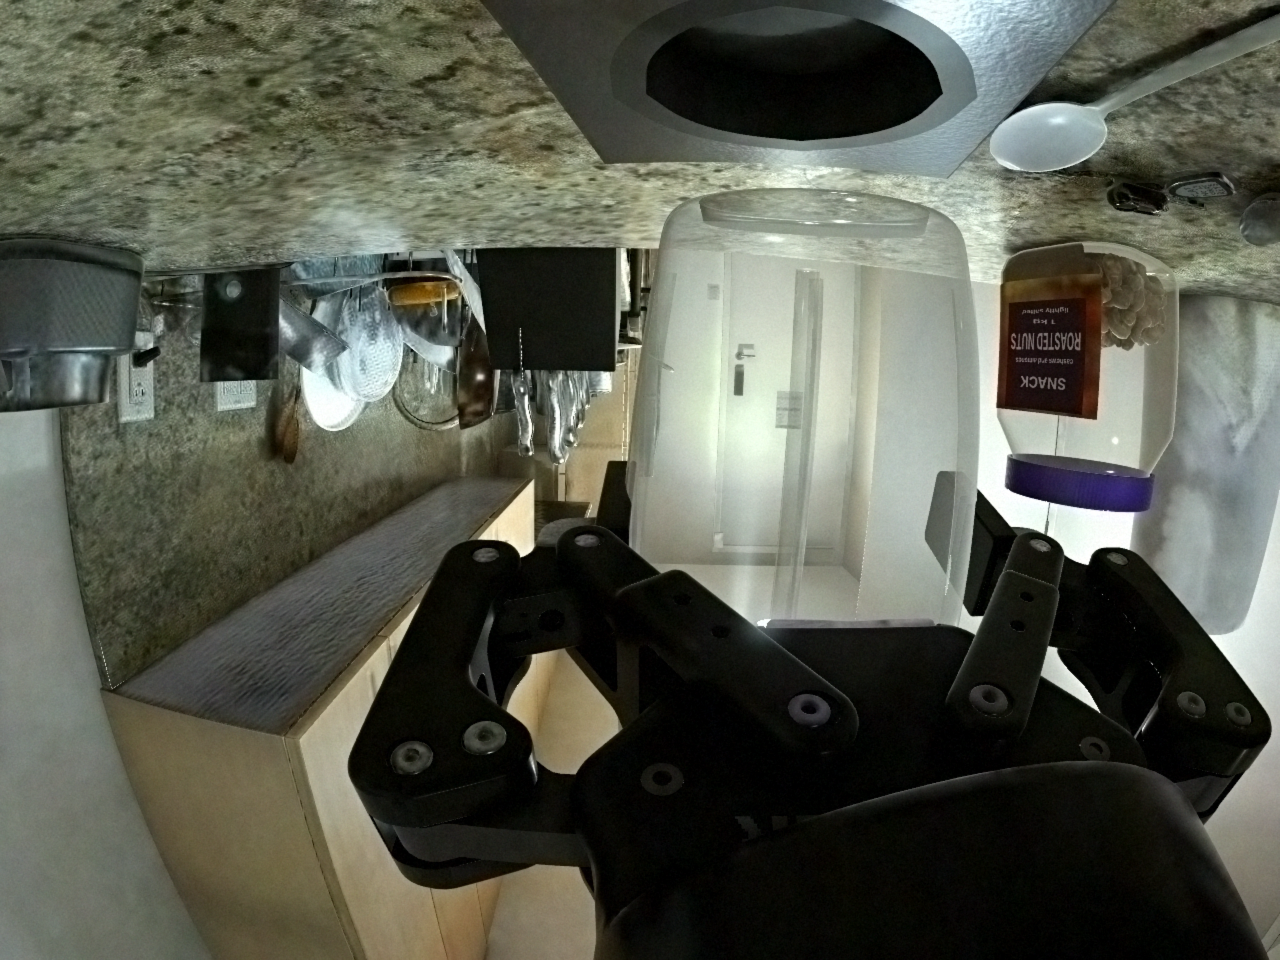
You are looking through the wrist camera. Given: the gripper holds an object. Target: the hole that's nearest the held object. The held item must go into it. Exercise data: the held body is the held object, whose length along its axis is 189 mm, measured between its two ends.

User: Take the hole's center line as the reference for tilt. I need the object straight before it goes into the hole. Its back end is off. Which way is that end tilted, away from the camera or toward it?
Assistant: Away from the camera.
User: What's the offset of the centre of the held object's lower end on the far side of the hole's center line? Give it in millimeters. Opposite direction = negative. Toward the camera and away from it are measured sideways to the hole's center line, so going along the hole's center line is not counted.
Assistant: -13.7
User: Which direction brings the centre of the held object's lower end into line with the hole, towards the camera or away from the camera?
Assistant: Away
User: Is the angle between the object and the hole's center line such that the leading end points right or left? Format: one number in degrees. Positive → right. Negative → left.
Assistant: 1
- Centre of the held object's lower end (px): (814, 206)
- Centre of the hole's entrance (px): (792, 86)
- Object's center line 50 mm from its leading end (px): (806, 421)
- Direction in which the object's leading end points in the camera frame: [0.00, -0.95, -0.30]
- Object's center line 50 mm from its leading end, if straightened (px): (808, 426)
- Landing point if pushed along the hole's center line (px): (810, 62)
